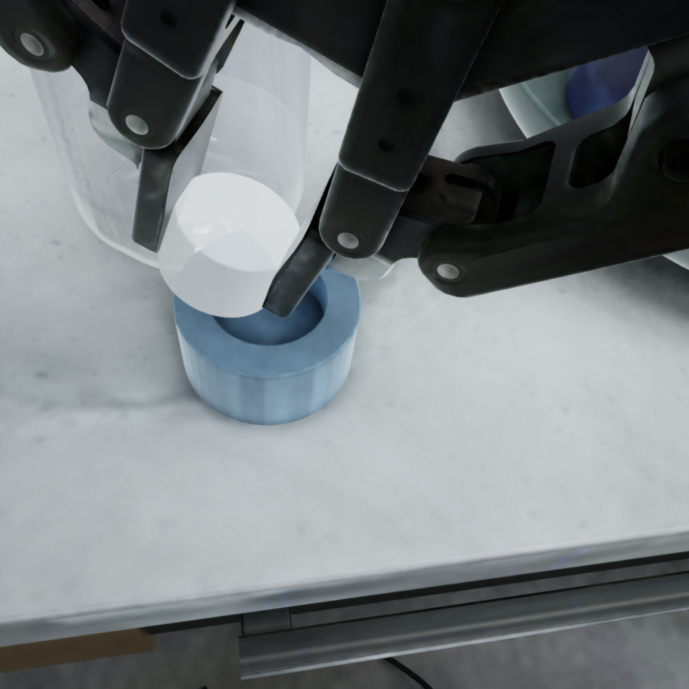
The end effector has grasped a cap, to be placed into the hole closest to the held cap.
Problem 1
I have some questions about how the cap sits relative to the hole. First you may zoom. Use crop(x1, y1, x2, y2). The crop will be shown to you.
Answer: crop(30, 100, 420, 490)
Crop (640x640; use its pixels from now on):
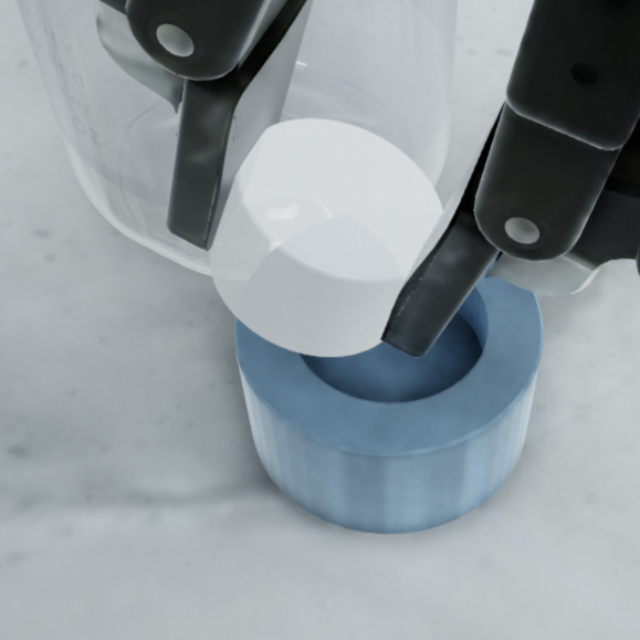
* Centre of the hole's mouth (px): (391, 321)
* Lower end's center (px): (311, 274)
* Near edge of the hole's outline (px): (397, 402)
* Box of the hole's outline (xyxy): [291, 247, 487, 402]
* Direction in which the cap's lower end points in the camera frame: [-0.41, 0.53, 0.75]
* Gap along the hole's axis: 9.4 mm
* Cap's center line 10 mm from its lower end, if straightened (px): (306, 228)
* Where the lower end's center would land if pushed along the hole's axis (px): (314, 313)
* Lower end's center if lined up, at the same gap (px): (391, 282)
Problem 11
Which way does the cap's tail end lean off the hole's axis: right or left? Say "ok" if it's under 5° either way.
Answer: Right
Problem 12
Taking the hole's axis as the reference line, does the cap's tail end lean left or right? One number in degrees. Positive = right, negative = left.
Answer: +18.7
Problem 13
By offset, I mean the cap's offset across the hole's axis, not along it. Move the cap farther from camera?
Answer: No
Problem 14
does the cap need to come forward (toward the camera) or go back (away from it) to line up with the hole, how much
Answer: forward, 2.1 mm
